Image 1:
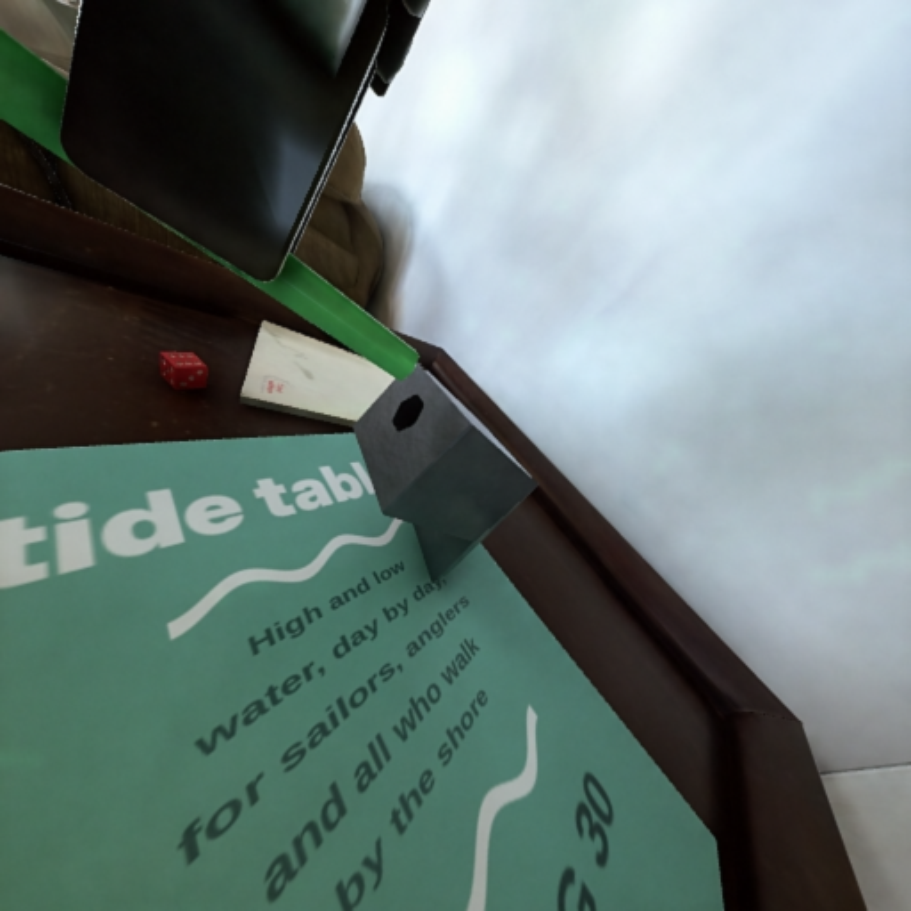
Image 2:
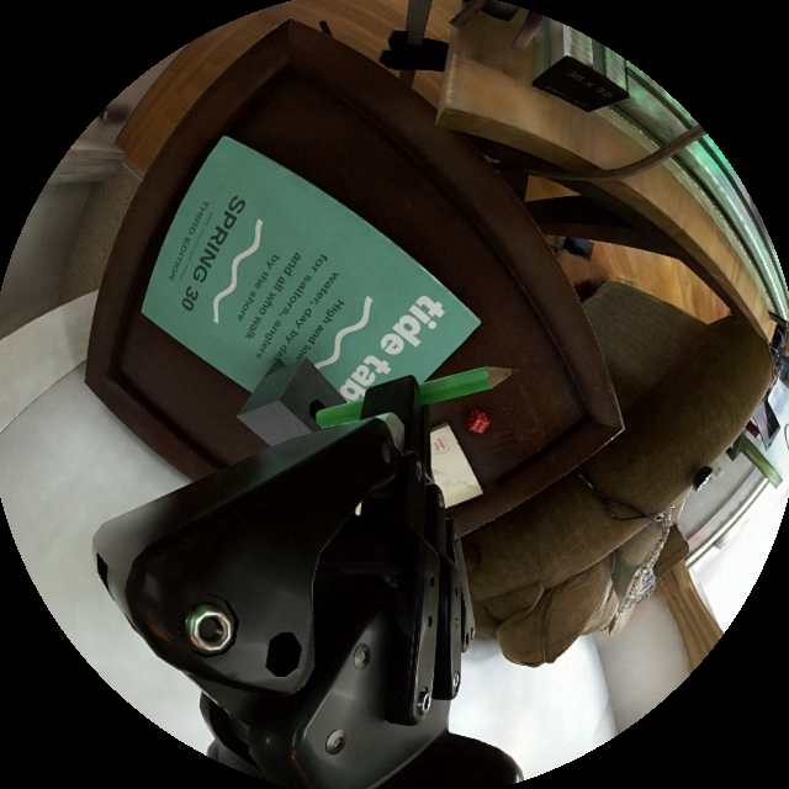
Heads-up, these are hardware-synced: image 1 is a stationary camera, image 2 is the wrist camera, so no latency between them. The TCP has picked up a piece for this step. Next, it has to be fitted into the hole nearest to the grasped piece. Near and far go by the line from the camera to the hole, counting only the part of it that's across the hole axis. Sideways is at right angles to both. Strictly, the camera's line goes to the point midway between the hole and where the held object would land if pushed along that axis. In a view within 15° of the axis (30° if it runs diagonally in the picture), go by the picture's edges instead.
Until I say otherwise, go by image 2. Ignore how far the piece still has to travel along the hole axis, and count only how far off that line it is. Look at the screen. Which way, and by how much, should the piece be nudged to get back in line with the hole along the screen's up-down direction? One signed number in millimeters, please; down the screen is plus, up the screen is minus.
-4.4 mm
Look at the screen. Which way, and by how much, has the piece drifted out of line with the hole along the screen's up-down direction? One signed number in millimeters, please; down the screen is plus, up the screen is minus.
+4.4 mm
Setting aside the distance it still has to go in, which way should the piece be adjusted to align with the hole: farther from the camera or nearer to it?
Farther
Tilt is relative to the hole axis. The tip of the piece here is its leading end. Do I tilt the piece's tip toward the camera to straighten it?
No.
